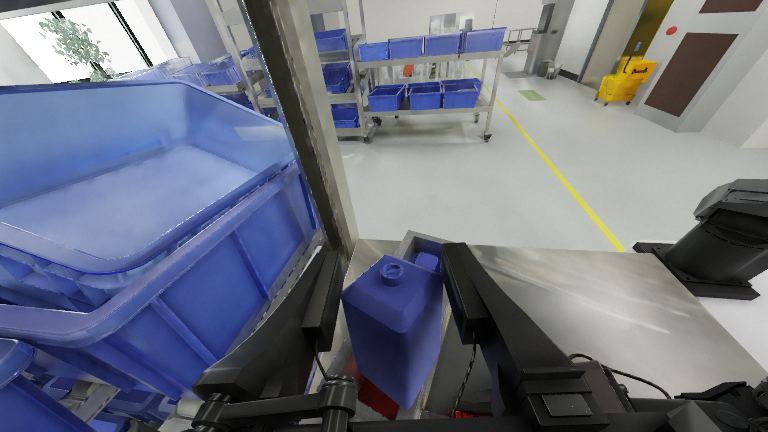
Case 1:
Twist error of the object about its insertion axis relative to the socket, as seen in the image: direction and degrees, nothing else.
clockwise 10°

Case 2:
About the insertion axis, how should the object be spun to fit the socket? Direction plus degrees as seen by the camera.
CCW 10°

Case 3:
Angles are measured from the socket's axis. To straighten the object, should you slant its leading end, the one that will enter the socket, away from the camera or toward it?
away

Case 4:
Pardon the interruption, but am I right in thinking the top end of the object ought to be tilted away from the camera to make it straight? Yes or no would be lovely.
No

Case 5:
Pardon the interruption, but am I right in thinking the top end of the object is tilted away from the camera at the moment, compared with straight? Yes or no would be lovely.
Yes

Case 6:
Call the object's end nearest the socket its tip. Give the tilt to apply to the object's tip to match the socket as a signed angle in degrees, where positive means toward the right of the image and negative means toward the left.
+3°

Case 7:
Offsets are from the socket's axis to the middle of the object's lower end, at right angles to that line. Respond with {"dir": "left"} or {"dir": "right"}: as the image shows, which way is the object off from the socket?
{"dir": "right"}
